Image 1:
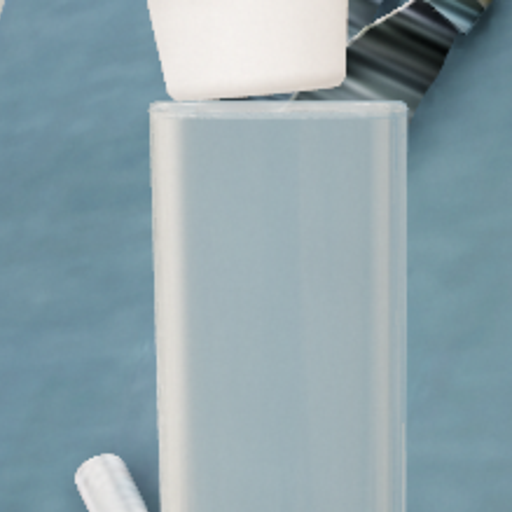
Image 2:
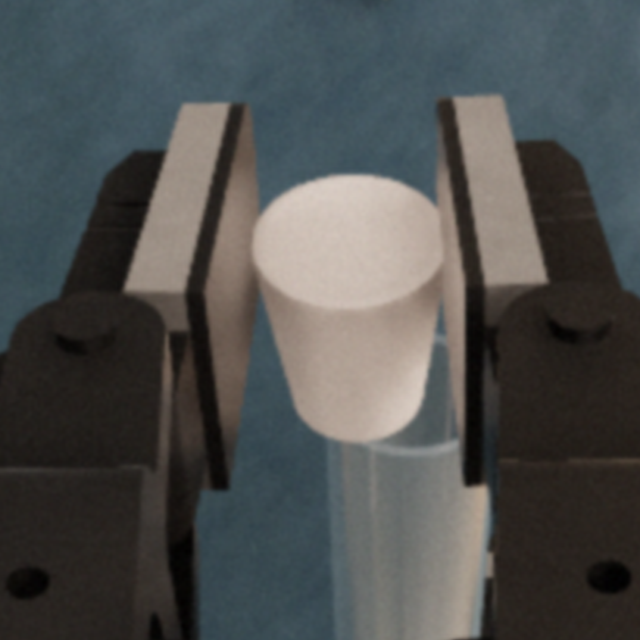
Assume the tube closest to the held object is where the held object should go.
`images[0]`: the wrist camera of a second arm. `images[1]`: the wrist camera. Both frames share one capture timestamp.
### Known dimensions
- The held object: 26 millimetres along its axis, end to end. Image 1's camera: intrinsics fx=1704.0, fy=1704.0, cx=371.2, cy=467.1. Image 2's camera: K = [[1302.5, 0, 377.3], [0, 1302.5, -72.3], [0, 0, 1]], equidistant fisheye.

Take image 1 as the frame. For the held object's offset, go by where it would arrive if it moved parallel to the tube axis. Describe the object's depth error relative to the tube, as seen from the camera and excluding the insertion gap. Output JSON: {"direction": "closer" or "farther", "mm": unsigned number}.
{"direction": "farther", "mm": 6.5}
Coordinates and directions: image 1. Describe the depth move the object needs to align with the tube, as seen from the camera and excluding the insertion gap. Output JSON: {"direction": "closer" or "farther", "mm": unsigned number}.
{"direction": "closer", "mm": 6.5}
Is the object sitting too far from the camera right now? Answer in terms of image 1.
Yes
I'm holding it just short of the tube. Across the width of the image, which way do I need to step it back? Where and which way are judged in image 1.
To the right.
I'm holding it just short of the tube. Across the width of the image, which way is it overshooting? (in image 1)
To the left.
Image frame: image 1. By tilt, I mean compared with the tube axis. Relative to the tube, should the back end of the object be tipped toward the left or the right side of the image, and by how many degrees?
Toward the right side, 5 degrees
